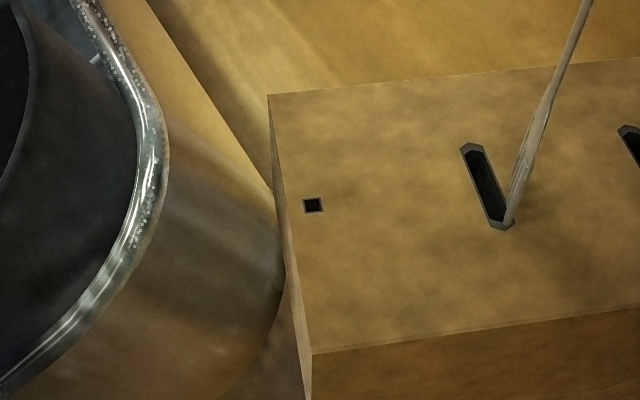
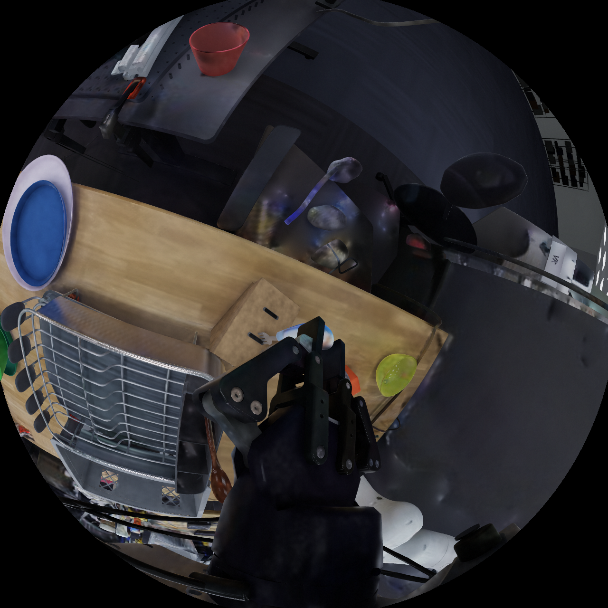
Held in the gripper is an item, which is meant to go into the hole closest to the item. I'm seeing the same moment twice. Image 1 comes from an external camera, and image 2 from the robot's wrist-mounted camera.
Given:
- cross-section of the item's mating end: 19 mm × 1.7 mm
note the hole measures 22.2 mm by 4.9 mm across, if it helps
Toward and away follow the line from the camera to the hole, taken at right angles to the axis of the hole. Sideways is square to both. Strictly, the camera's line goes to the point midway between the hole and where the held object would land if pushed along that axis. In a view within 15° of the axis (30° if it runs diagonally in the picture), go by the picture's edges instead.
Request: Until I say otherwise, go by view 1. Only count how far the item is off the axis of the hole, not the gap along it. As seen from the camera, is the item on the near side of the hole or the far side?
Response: near

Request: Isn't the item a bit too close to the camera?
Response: Yes

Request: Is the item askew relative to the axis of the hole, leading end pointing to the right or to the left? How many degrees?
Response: 0.8 deg left

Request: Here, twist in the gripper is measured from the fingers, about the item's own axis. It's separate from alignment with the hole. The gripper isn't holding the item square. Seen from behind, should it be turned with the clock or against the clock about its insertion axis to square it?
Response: It should be turned against the clock.

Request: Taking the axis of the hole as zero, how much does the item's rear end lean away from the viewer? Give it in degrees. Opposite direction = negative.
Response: -0.1

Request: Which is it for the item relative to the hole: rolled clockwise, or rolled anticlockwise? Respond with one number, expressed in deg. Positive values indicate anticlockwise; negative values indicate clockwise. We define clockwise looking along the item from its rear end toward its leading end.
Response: -26.7
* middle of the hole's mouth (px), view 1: (486, 184)
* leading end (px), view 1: (510, 197)
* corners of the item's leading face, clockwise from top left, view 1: (512, 168), (518, 170), (509, 227), (501, 225)
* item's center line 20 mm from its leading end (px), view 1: (535, 136)
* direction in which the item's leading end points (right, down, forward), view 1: [-0.03, 0.62, 0.79]
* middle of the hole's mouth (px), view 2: (256, 338)
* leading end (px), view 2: (260, 338)
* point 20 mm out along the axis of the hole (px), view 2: (261, 338)
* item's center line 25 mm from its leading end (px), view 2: (268, 338)
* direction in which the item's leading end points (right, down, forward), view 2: [-0.54, 0.15, 0.83]
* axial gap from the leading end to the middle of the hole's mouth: 1.2 mm
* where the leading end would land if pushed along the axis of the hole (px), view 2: (260, 338)
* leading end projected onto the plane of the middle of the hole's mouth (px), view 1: (509, 200)
